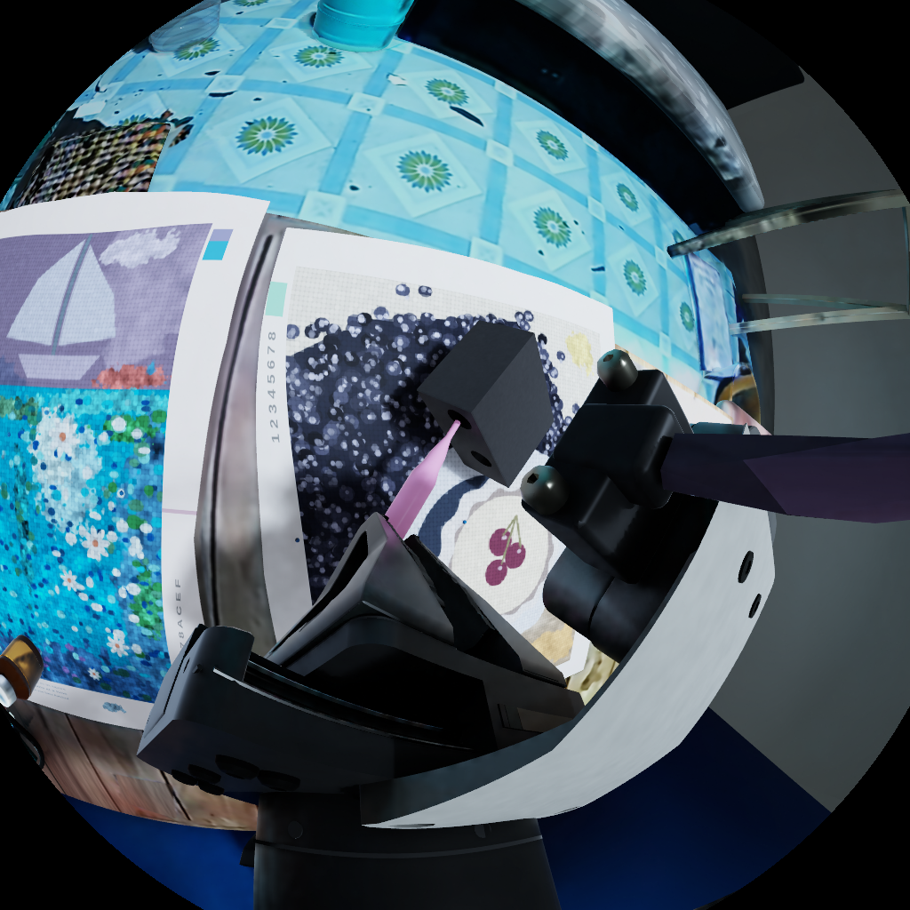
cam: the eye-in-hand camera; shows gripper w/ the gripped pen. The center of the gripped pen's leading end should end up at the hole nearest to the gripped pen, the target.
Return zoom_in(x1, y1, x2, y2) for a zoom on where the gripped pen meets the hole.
zoom_in(370, 390, 480, 500)
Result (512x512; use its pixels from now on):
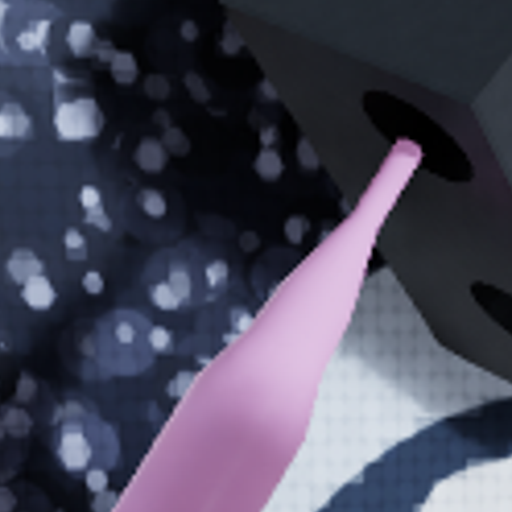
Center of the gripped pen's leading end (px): [409, 148]
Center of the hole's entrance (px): [417, 137]
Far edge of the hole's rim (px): [403, 154]
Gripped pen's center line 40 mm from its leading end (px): [192, 504]
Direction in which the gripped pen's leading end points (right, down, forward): [0.47, -0.80, 0.37]
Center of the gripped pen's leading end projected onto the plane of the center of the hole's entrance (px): [417, 138]

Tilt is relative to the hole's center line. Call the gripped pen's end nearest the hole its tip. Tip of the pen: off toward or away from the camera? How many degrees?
Away, 8°

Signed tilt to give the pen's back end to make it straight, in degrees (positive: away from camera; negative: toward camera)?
+8°

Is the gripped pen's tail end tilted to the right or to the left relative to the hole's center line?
Right

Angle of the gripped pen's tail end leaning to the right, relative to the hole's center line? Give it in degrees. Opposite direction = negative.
6
